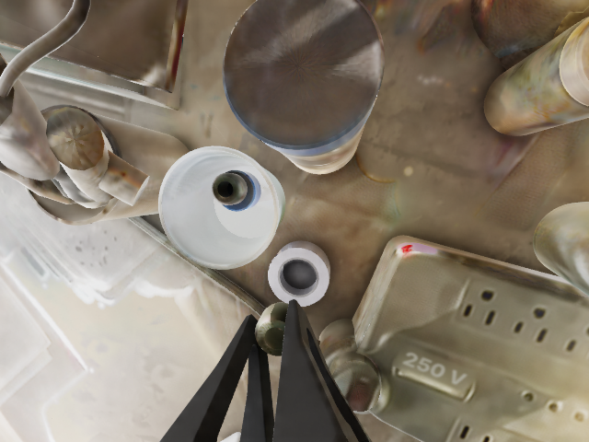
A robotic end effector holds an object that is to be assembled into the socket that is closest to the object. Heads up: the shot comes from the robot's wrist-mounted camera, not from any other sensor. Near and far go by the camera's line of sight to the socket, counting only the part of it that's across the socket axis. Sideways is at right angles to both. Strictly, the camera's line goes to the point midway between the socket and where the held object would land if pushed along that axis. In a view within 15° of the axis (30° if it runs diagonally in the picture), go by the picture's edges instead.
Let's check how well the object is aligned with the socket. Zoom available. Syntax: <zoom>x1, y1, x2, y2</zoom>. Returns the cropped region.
<zoom>230, 240, 350, 360</zoom>
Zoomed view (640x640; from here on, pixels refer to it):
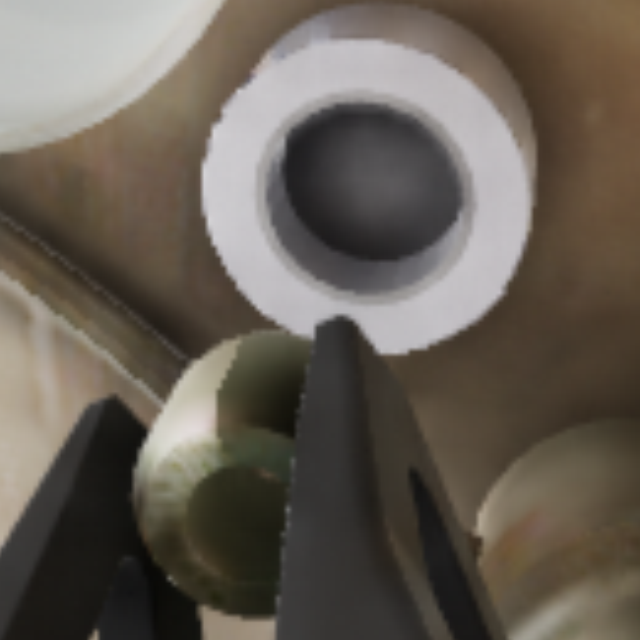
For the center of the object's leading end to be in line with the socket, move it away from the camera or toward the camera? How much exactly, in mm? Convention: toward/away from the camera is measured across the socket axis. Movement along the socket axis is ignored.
15.7 mm toward
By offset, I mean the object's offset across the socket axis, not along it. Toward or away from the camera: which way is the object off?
Away from the camera
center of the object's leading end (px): (280, 428)
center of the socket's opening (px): (363, 198)
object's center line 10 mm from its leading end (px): (261, 481)
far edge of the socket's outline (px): (329, 286)
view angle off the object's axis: 32°
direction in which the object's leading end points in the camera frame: [0.14, -0.15, 0.98]
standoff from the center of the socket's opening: 29.0 mm
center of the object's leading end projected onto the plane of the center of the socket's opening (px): (326, 309)
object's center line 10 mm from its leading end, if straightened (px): (260, 480)
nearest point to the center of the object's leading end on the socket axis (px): (324, 298)
